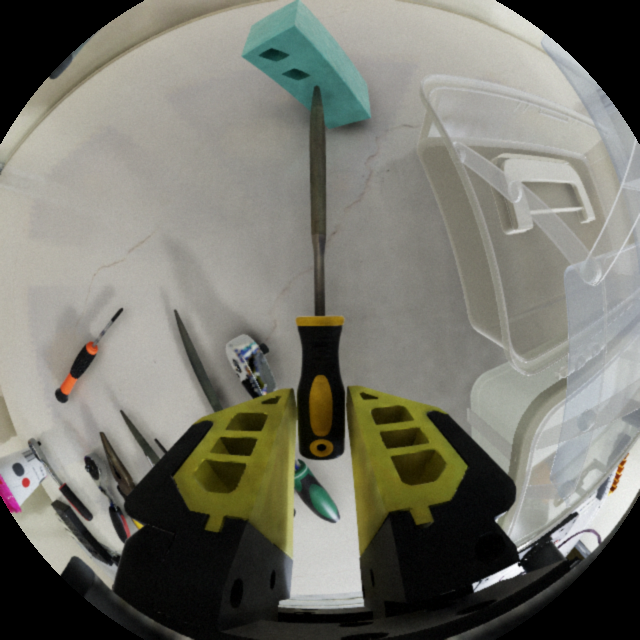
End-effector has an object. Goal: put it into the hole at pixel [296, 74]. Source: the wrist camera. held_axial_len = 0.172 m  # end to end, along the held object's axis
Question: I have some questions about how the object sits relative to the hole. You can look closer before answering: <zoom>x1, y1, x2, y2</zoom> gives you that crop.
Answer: <zoom>270, 40, 370, 140</zoom>
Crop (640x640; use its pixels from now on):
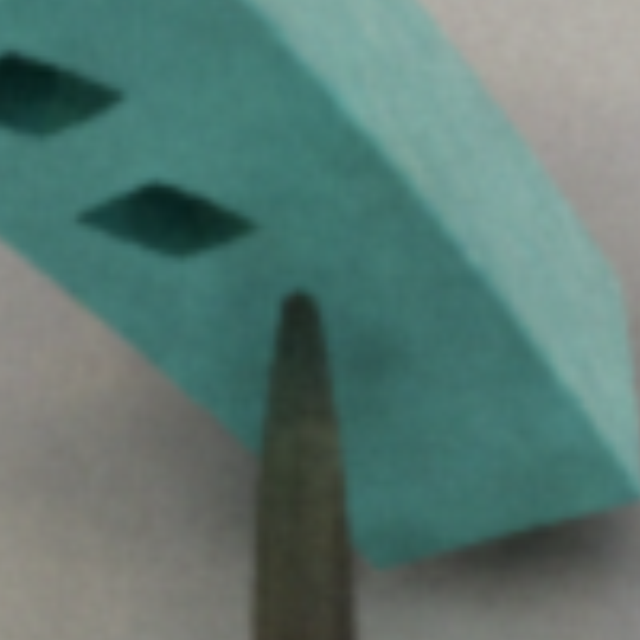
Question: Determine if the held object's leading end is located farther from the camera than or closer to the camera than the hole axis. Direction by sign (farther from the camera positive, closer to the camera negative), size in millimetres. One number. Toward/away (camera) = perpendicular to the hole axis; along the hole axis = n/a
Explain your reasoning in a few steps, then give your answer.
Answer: Leading end at [299, 296], hole at [168, 221]
Gap along the axis ≈ 2.7 mm
Pushed straight in, it lands at [299, 276]
Its miss has a component of 52.0 px farther from the camera
Scale that way ≈ 8.33 px/mm
Offset = 52.0 / 8.33 = 6.2 mm
Final answer: 6.2
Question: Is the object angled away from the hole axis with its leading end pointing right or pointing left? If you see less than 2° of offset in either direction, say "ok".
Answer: ok
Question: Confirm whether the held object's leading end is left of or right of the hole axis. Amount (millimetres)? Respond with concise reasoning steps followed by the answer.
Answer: Leading end at [299, 296], hole at [168, 221]
Gap along the axis ≈ 2.7 mm
Pushed straight in, it lands at [299, 276]
Its miss has a component of 133.8 px right
Scale that way ≈ 12.93 px/mm
Offset = 133.8 / 12.93 = 10.3 mm
Final answer: right, 10.3 mm
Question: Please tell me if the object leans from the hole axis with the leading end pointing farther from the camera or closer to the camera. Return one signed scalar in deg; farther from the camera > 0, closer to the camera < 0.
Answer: 4
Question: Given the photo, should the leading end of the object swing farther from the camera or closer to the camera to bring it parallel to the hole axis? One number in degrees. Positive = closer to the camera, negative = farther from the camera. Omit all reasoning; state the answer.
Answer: 4
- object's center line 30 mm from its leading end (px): [301, 539]
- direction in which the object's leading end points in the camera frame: [-0.01, -1.00, -0.03]
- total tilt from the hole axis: 4°
